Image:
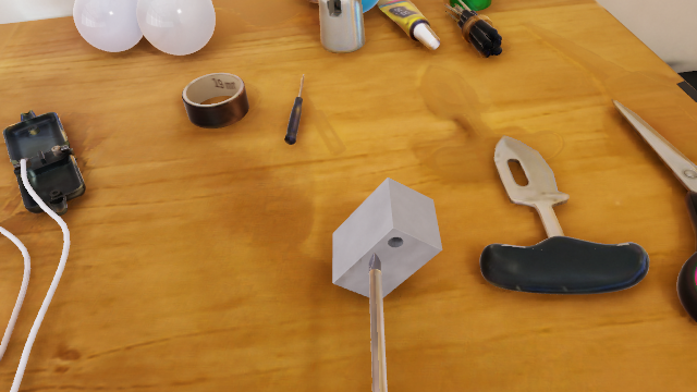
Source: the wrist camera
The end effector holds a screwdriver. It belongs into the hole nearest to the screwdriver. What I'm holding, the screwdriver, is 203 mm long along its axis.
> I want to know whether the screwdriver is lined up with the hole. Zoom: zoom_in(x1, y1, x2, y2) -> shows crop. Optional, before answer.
zoom_in(320, 220, 430, 330)
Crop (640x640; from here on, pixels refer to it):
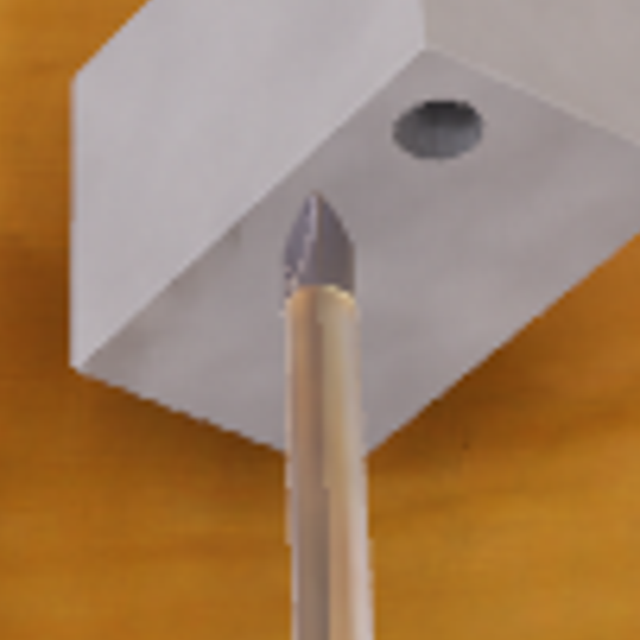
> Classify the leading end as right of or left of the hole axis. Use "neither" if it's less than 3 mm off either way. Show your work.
Leading end at (316, 193), hole at (439, 130)
Gap along the axis ≈ 6.3 mm
Pushed straight in, it lands at (311, 125)
Its miss has a component of 126.7 px left
Scale that way ≈ 13.97 px/mm
Offset = 126.7 / 13.97 = 9.1 mm
So: left
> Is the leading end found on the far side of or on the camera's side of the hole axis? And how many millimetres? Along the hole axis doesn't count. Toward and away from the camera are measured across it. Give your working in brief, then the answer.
Leading end at (316, 193), hole at (439, 130)
Gap along the axis ≈ 6.3 mm
Pushed straight in, it lands at (311, 125)
Its miss has a component of 15.2 px towards the camera
Scale that way ≈ 9.08 px/mm
Offset = 15.2 / 9.08 = 1.7 mm
So: 1.7 mm to the camera's side
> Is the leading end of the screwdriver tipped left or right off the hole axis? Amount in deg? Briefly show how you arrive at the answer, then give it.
Leading end at (316, 193)
30 mm back along its center line: (330, 564)
If it were straight, that would be at (340, 561)
The difference has a component of 10.7 px left
At about 15.81 px/mm, that's 10.7 / 15.81 = 0.7 mm
Its rear end leans asin(0.7 / 30) = 1° that way, so its leading end points right
So: 1° right
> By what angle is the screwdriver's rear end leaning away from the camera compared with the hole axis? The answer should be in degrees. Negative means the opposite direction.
0
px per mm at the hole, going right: 14.0
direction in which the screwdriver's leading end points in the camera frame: [0.00, -0.71, 0.71]
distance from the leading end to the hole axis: 9.2 mm
